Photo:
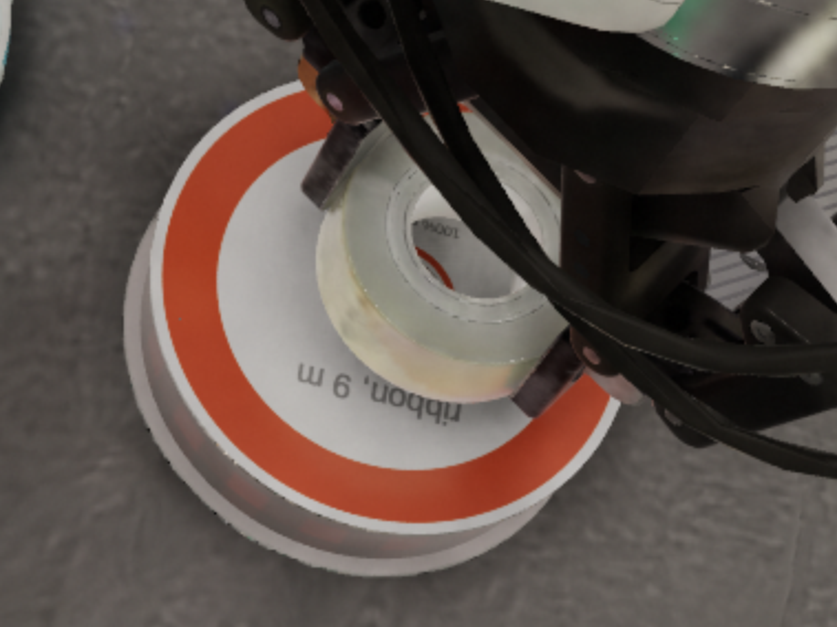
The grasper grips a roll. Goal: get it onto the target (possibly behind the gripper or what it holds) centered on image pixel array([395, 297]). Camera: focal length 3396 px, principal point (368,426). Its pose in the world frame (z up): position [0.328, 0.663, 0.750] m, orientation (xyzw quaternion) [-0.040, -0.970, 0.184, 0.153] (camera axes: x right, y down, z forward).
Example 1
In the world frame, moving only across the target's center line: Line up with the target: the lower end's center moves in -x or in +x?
+x
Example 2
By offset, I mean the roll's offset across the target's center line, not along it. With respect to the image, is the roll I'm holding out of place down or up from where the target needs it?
down
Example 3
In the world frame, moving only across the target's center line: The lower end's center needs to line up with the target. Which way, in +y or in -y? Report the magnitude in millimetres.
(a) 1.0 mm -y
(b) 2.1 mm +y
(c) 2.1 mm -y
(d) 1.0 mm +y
c
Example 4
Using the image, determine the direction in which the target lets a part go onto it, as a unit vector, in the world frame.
[0.00, 0.00, -1.00]
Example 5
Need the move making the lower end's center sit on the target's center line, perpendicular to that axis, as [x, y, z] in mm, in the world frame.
[8.2, -2.1, 0.0]
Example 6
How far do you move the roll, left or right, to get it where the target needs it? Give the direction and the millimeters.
8.4 mm left
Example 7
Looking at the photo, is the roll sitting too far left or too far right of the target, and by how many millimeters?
Too far right, 8.4 mm
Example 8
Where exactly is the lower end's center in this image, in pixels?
(455,282)
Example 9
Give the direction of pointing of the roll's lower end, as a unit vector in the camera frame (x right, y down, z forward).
[-0.27, 0.37, 0.89]
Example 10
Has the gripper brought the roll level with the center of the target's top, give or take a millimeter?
No
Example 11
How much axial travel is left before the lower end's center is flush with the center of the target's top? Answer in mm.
12.4 mm
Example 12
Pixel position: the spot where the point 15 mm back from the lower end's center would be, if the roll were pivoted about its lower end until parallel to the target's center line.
(479,250)
